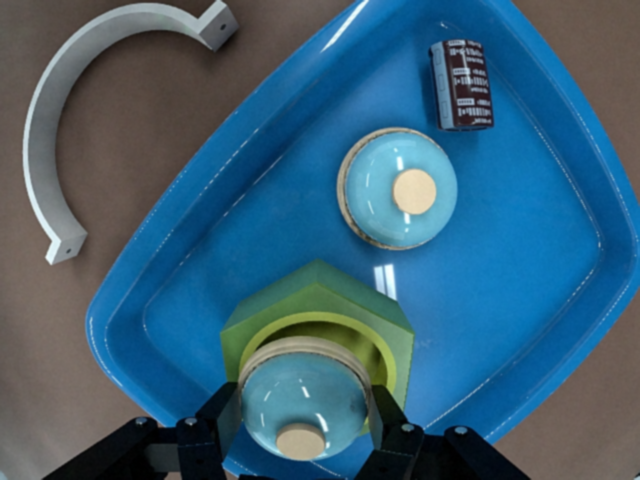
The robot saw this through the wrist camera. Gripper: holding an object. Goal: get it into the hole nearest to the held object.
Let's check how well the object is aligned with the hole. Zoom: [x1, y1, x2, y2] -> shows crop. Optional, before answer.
[200, 180, 500, 480]
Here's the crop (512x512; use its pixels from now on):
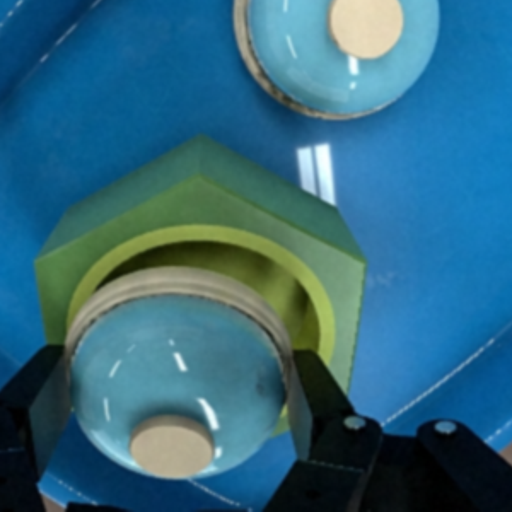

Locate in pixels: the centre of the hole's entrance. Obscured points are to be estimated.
(200,346)

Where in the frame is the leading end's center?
(179,360)

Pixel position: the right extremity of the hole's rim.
(318,348)

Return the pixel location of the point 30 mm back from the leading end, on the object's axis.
(173,429)

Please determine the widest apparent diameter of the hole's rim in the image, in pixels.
239 px

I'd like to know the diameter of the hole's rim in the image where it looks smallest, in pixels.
188 px

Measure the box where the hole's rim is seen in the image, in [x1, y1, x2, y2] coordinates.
[82, 240, 320, 429]

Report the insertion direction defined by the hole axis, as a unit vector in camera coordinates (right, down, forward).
[0.01, -0.19, 0.98]

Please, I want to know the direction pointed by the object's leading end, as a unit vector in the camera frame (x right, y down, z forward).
[0.01, -0.19, 0.98]

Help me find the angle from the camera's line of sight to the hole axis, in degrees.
36°

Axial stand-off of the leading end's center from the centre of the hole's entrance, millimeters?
2 mm

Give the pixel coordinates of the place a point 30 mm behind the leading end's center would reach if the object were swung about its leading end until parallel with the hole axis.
(173,429)

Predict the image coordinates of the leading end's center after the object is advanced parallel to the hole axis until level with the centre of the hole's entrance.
(179,356)

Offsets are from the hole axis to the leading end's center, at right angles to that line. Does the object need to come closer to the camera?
Yes.

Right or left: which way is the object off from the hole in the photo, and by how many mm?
Left, 6 mm

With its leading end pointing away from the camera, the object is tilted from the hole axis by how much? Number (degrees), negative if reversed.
0
